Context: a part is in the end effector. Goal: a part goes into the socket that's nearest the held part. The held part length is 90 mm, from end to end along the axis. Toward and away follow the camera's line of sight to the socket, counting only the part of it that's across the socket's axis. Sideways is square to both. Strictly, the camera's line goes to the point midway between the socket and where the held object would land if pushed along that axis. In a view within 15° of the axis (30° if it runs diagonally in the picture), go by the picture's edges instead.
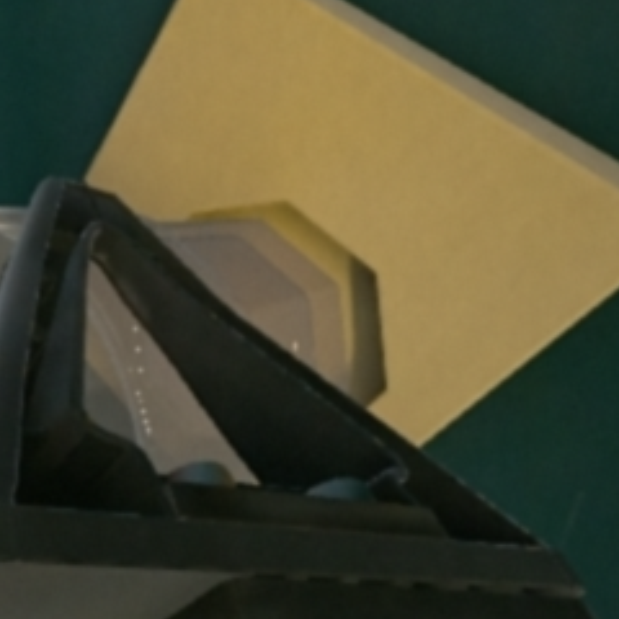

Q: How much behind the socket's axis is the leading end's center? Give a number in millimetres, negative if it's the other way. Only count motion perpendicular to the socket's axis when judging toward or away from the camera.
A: 4
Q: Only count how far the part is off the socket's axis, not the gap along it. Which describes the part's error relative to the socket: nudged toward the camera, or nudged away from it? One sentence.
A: It's nudged away from the camera.
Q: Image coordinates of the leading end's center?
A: (231, 334)
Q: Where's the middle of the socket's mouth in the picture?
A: (249, 330)
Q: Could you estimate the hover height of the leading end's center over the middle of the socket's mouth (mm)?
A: 3 mm
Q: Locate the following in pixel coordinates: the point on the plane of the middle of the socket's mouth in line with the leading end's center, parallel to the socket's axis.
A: (236, 332)
